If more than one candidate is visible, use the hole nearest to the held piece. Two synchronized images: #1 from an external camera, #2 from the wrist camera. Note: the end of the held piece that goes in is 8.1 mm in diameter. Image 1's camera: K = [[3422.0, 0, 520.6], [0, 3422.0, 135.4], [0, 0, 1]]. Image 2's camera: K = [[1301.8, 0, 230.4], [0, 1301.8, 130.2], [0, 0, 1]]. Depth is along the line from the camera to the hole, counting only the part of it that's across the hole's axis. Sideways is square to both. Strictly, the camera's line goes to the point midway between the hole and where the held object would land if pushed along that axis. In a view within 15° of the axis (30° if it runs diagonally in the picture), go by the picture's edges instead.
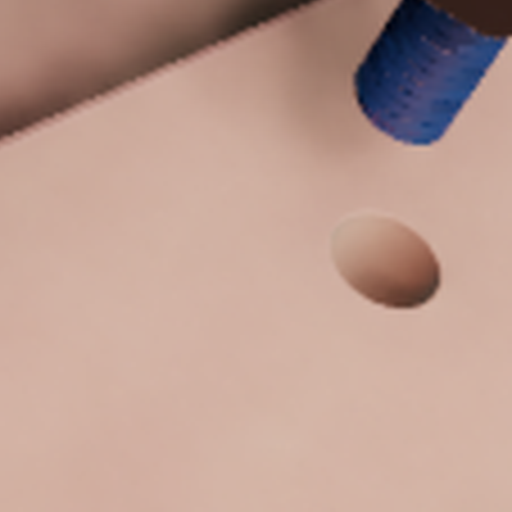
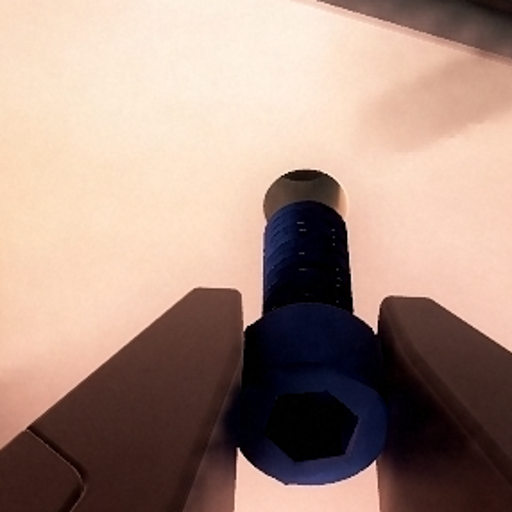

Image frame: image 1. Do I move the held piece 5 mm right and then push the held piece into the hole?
Yes. It's already straight, so go ahead.
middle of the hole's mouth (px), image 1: (386, 259)
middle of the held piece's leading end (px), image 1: (400, 101)
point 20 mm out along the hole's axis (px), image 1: (492, 94)
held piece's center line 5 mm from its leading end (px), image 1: (428, 59)
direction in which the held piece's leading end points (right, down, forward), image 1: [-0.43, 0.61, 0.67]
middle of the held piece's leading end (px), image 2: (305, 233)
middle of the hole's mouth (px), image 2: (305, 206)
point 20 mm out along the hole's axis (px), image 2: (311, 310)
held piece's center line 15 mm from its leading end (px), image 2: (308, 324)
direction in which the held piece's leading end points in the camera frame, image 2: [0.03, -0.46, 0.89]
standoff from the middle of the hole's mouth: 15 mm
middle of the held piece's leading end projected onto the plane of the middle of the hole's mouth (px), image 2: (301, 162)
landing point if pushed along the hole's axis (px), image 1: (326, 222)

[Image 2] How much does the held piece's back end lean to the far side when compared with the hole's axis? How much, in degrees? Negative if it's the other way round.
1
